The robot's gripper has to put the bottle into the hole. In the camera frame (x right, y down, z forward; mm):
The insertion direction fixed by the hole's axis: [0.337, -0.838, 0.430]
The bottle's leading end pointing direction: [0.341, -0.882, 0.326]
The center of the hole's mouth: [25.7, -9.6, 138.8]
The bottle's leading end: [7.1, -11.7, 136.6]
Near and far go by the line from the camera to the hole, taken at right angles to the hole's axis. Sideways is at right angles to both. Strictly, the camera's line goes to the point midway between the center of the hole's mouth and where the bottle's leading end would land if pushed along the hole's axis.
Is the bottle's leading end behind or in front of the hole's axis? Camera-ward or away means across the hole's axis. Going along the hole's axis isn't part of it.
in front

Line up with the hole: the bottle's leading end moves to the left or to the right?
right

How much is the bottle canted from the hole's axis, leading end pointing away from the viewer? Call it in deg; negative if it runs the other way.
-6
